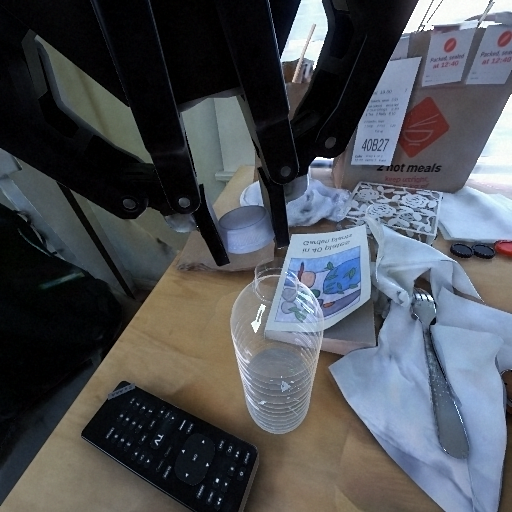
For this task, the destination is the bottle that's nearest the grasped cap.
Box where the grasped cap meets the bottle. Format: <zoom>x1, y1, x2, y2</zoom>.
<zoom>170, 190, 320, 340</zoom>
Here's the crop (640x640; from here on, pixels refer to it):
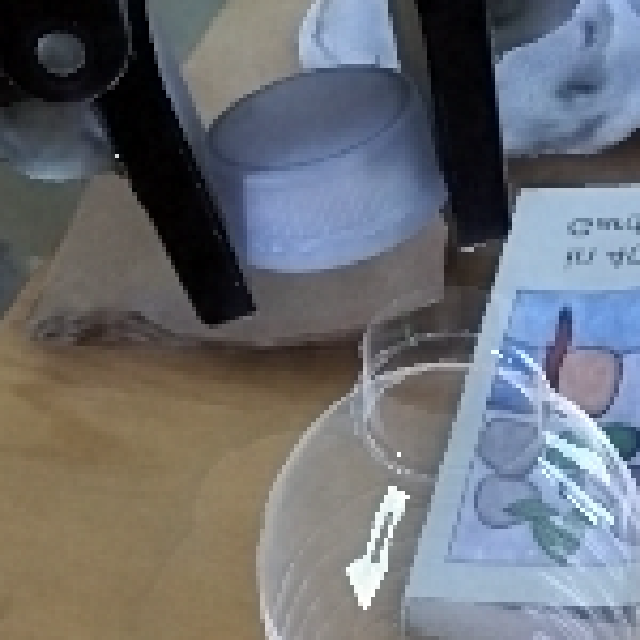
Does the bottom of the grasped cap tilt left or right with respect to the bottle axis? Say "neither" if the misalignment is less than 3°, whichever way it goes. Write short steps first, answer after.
Bottom at (335, 202)
10 mm back along its center line: (314, 130)
If it were straight, that would be at (328, 132)
The difference has a component of 14.7 px left
At about 8.68 px/mm, that's 14.7 / 8.68 = 1.7 mm
Its tail end leans asin(1.7 / 10) = 10° that way, so its bottom points right
Final answer: Right
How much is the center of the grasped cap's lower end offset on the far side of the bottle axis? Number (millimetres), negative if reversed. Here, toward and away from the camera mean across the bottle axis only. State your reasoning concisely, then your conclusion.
Bottom at (335, 202), bottle at (452, 397)
Gap along the axis ≈ 30.4 mm
Pushed straight on, it lands at (353, 376)
Its miss has a component of 25.6 px to the far side
Scale that way ≈ 5.34 px/mm
Offset = 25.6 / 5.34 = 4.8 mm
Final answer: 4.8
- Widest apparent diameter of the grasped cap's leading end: 235 px
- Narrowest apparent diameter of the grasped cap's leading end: 117 px
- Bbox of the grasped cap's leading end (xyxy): [223, 142, 450, 273]
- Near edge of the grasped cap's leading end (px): (331, 269)
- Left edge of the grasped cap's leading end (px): (223, 226)
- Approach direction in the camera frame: [0.06, 0.75, 0.66]
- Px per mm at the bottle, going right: 7.4
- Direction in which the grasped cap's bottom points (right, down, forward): [0.23, 0.79, 0.56]
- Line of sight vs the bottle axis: 42°
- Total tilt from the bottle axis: 11°
